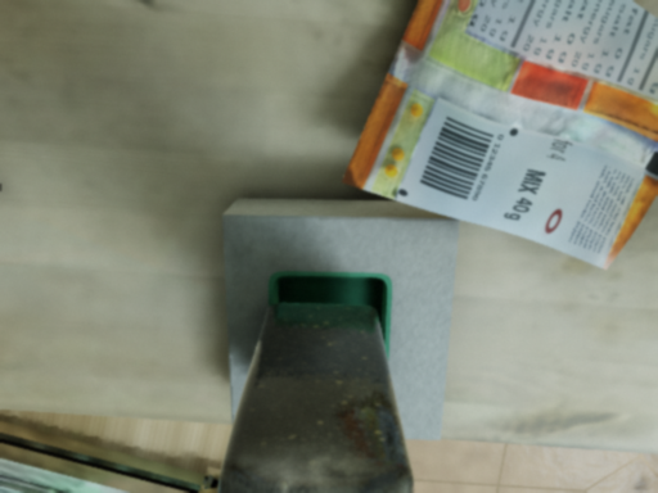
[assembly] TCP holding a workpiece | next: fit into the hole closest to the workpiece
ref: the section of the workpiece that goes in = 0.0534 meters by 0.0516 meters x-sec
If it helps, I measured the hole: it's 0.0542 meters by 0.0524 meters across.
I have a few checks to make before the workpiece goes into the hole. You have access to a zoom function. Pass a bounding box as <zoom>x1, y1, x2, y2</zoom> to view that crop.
<zoom>130, 143, 480, 493</zoom>
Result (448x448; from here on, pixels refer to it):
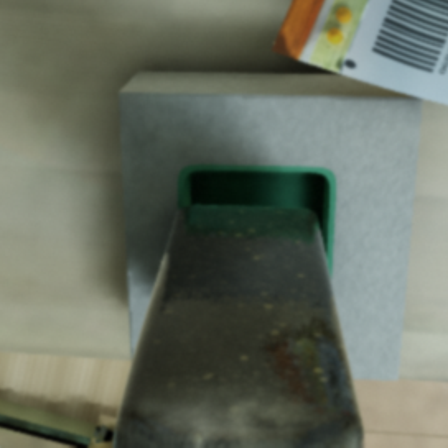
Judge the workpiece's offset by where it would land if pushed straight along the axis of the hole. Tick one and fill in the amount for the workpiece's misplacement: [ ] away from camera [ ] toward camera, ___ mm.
Away from camera, 12.2 mm
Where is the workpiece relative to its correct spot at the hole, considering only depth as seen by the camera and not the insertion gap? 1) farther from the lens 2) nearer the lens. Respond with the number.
1
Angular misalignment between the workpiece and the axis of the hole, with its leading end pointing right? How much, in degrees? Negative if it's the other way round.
-1
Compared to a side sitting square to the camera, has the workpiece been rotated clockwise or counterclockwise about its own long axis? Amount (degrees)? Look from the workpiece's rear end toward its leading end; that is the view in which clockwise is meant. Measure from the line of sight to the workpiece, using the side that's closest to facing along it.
0°
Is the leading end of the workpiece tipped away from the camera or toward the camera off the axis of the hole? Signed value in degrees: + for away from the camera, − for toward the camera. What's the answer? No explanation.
0
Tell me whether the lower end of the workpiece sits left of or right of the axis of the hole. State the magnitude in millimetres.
3.4 mm left
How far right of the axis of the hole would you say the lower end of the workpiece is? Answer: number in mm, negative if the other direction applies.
-3.4
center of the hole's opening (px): [255, 236]
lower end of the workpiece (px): [245, 265]
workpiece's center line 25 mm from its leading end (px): [244, 300]
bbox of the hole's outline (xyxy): [183, 169, 331, 299]
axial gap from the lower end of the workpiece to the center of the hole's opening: 0.8 mm
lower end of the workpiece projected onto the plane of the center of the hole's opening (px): [245, 264]
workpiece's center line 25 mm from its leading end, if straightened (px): [243, 300]
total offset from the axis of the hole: 12.6 mm
